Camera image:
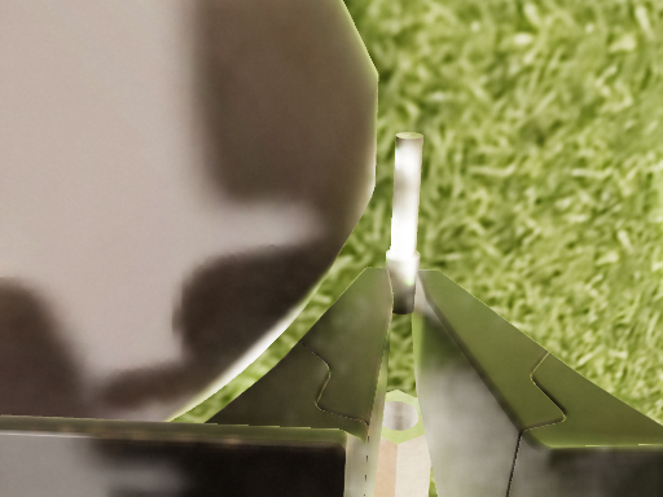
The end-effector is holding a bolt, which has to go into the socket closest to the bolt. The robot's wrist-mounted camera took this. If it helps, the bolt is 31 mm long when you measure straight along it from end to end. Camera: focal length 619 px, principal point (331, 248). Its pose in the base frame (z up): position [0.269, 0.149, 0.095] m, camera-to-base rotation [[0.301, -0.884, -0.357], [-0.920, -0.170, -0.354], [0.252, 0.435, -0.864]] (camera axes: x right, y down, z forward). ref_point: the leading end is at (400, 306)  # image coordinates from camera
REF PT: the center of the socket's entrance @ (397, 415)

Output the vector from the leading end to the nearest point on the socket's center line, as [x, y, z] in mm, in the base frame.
[0.3, -1.0, -1.4]

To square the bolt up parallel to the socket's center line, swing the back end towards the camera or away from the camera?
towards

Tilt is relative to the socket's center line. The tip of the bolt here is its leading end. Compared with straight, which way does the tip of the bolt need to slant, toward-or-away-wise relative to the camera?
Away from the camera

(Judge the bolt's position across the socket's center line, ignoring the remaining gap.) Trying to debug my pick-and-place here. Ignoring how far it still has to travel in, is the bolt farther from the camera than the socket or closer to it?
Closer

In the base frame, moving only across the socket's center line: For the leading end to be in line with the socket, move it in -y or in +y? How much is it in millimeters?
1 mm -y

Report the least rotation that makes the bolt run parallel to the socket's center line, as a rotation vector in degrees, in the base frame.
[1, -2, 1]

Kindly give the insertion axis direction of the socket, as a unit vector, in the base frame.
[-0.95, -0.32, 0.00]

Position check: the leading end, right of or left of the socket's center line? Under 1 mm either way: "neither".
neither
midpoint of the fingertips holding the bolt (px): (395, 296)
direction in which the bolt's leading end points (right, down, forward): [0.00, 0.91, 0.42]
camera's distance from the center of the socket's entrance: 12.9 cm
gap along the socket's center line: 27 mm
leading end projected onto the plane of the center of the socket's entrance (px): (394, 421)
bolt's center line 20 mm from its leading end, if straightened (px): (405, 202)
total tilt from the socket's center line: 2°
